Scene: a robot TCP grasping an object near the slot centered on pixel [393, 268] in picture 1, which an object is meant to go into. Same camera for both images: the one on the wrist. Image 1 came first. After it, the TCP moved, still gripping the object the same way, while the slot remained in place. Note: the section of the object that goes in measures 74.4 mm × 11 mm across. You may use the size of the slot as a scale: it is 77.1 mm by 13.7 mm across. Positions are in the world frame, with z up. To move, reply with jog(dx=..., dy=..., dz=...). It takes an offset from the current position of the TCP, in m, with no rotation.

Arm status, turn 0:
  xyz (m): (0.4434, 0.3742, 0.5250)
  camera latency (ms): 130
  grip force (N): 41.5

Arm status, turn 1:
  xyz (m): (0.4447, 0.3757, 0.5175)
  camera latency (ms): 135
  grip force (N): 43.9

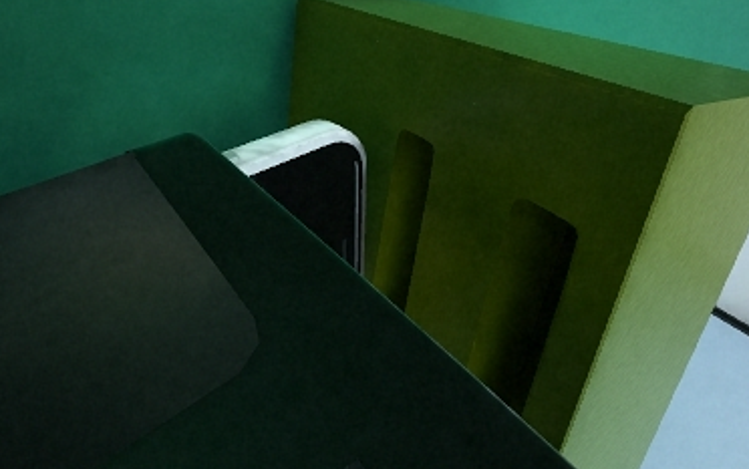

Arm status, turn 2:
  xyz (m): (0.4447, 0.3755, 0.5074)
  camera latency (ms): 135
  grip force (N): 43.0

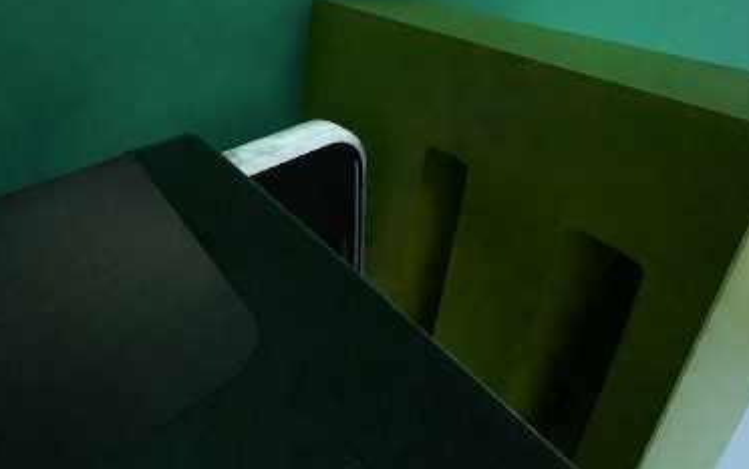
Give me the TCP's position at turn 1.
(0.4447, 0.3757, 0.5175)

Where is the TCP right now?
(0.4447, 0.3755, 0.5074)
